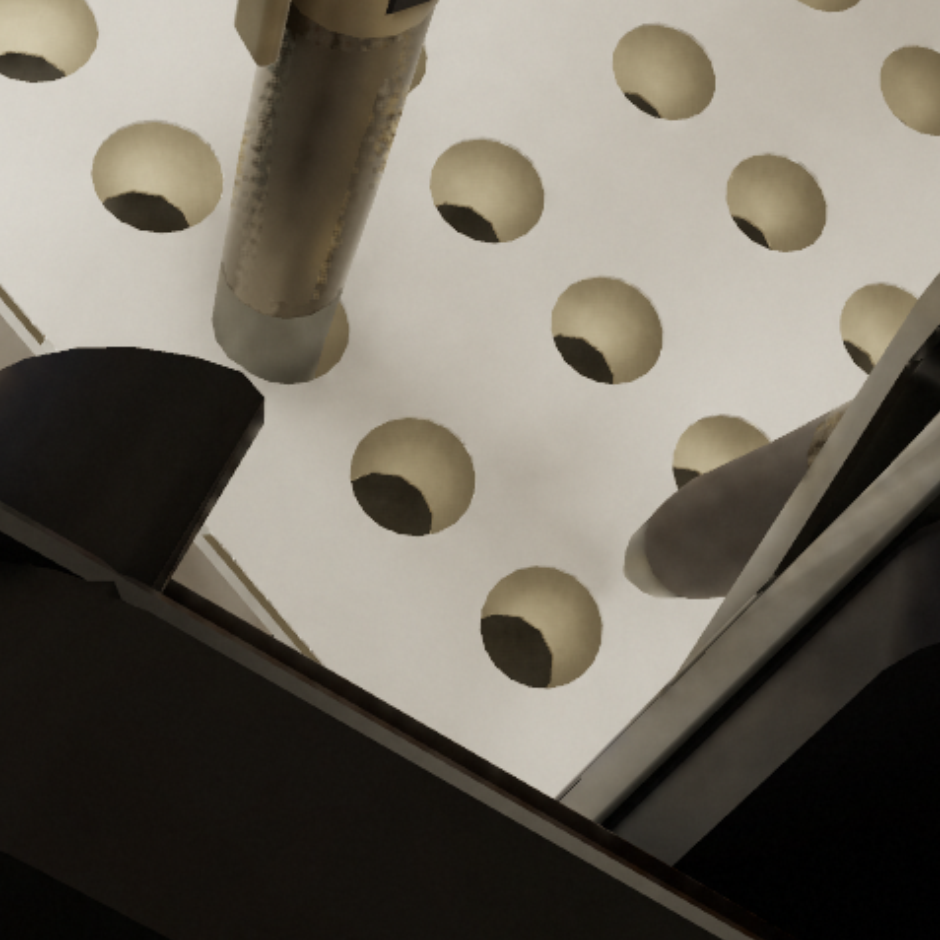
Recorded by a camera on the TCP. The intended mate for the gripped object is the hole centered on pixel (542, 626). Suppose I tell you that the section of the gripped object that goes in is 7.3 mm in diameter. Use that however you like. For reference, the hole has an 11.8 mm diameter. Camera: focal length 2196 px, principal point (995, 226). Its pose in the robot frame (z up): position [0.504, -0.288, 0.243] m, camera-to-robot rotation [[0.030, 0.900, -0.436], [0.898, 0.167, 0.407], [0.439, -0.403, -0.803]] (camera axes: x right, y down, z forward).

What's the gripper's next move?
Swing the gripped object's tail end 4° to the left and 7° toward the top of the picture, pivoting on its leading end. Move the gripped object 6.0 mm to the left and 3.8 mm toward the bottom of the picture. Then slide it straight in.
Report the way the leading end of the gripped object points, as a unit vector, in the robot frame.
[-0.12, -0.06, -0.99]
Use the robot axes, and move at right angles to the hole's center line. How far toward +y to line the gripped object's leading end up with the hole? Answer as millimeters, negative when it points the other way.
-6.1
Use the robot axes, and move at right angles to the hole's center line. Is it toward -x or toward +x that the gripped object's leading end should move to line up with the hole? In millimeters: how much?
+x, 3.6 mm
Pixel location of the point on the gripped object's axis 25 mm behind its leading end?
(741, 526)
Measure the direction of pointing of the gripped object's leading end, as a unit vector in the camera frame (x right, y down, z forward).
[-0.49, 0.28, 0.83]
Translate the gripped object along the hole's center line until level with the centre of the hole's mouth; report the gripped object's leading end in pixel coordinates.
(607, 595)
